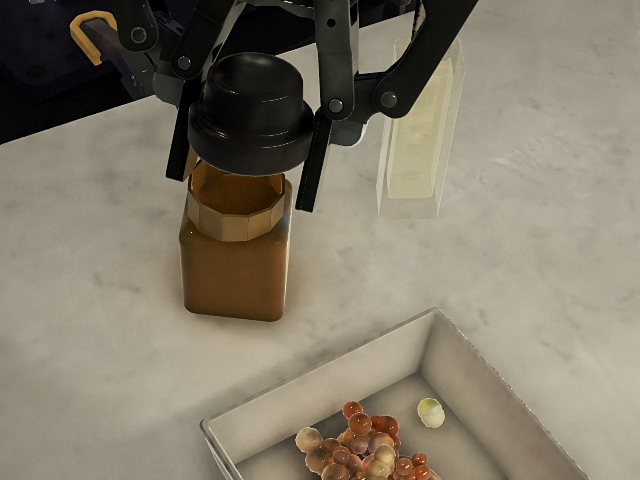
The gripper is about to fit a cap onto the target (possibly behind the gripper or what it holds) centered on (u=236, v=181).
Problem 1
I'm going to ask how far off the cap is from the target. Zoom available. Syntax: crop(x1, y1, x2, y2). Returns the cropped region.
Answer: crop(50, 0, 340, 290)
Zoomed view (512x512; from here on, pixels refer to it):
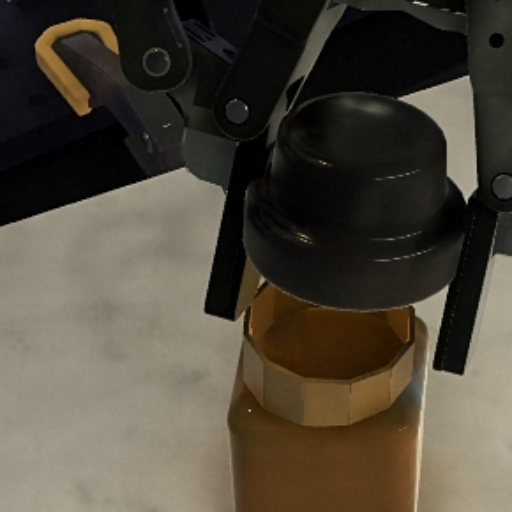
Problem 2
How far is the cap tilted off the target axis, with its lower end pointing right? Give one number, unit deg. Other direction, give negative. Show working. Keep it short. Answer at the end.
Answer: Lower end at (353, 254)
30 mm back along its center line: (361, 134)
If it were straight, that would be at (358, 145)
The difference has a component of 2.4 px right
At about 4.97 px/mm, that's 2.4 / 4.97 = 0.5 mm
Its top leans asin(0.5 / 30) = 1° that way, so its lower end points left
Final answer: -1
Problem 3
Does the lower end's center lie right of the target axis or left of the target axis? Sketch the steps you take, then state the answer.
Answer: Lower end at (353, 254), target at (330, 321)
Gap along the axis ≈ 24.1 mm
Pushed straight on, it lands at (349, 334)
Its miss has a component of 20.0 px right
Scale that way ≈ 4.52 px/mm
Offset = 20.0 / 4.52 = 4.4 mm
Final answer: Right
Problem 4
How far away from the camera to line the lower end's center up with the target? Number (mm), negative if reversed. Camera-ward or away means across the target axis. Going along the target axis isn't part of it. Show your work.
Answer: Lower end at (353, 254), target at (330, 321)
Gap along the axis ≈ 24.1 mm
Pushed straight on, it lands at (349, 334)
Its miss has a component of 12.3 px towards the camera
Scale that way ≈ 3.21 px/mm
Offset = 12.3 / 3.21 = 3.8 mm
Final answer: 3.8
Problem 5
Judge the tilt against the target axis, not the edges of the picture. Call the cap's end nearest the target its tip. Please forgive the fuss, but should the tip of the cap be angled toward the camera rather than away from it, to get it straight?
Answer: No
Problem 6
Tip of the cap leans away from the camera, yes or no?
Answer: No
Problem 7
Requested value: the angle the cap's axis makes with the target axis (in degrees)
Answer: 7
